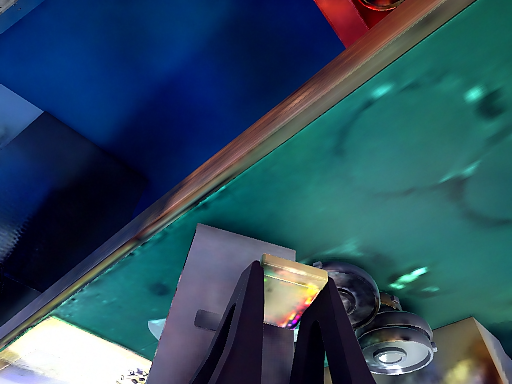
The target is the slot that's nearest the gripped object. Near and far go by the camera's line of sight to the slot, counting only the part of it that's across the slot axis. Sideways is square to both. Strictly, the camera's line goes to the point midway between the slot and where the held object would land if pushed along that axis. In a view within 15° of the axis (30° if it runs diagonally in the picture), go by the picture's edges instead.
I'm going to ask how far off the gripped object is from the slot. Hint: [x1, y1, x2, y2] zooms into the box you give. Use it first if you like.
[170, 194, 360, 384]
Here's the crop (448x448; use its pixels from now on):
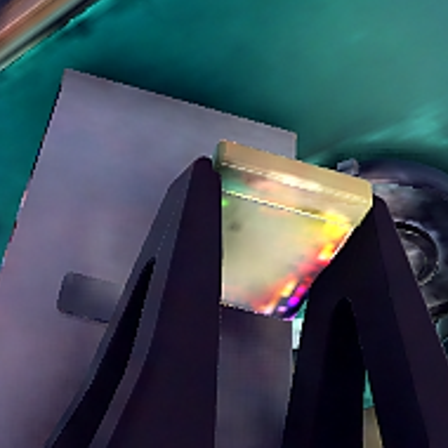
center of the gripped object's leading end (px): x=225, y=295
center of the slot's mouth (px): x=135, y=309
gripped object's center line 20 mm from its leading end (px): x=266, y=224
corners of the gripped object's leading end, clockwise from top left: x=159, y=265, x=292, y=300, x=292, y=324, x=156, y=289
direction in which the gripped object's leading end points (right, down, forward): [-0.29, 0.76, 0.58]
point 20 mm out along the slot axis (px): x=164, y=248
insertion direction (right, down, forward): [-0.29, 0.72, 0.63]
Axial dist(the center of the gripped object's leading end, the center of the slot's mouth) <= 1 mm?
no
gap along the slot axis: 11.6 mm
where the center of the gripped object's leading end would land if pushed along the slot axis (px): x=205, y=327
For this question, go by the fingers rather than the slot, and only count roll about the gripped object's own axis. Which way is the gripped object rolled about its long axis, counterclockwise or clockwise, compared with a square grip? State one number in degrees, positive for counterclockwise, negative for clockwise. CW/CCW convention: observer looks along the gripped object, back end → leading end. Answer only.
-4
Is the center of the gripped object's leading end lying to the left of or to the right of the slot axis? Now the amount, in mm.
right, 12.4 mm
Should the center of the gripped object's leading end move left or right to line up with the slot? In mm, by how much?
left, 12.4 mm
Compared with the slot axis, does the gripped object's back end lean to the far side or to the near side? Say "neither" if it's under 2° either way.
far side
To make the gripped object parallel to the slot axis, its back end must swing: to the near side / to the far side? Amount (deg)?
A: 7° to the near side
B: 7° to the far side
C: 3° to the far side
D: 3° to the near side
D
